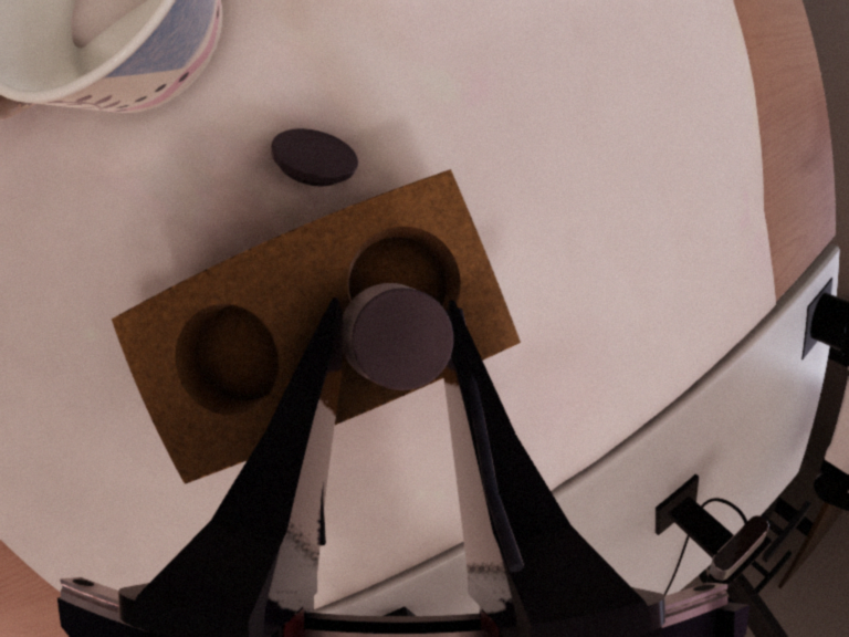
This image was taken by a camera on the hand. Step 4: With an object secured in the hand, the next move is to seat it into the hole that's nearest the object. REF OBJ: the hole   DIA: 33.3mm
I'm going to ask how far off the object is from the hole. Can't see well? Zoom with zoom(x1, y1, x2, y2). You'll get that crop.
zoom(170, 140, 510, 480)
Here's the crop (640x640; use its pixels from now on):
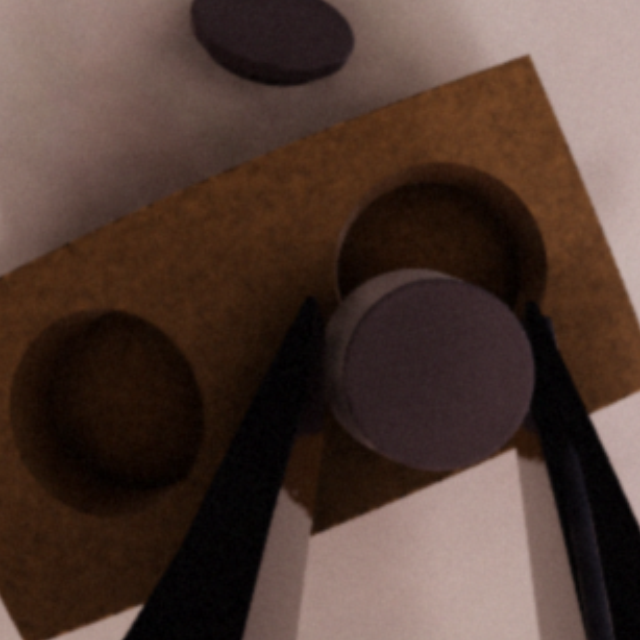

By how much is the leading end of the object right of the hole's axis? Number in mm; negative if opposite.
-4

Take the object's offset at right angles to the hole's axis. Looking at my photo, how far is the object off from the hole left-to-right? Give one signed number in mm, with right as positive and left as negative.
-4 mm

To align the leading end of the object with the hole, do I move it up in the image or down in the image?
Up

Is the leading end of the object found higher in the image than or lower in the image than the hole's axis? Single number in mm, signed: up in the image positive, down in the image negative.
-15

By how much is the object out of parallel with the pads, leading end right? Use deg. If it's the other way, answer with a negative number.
-6

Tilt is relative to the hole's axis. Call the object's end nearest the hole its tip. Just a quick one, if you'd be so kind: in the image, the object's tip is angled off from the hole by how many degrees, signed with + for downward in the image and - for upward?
+2°

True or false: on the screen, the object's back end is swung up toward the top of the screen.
True

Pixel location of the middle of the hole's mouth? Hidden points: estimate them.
(442, 268)

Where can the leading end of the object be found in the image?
(414, 364)

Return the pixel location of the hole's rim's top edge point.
(442, 162)

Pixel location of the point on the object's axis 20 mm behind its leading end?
(427, 369)

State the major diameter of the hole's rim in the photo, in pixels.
214

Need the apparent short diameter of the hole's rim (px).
211

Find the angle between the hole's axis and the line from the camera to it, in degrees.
7

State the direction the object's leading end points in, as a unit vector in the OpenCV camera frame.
[-0.16, 0.00, 0.99]

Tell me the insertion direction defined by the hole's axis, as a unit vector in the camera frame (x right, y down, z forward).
[-0.16, -0.04, 0.99]

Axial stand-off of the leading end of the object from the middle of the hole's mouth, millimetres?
Hard to tell from nearly end-on: about 0 to 9 mm. A side view would help.

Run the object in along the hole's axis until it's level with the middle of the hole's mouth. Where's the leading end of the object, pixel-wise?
(414, 364)

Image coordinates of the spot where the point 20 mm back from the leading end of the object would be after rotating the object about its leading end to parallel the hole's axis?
(426, 375)
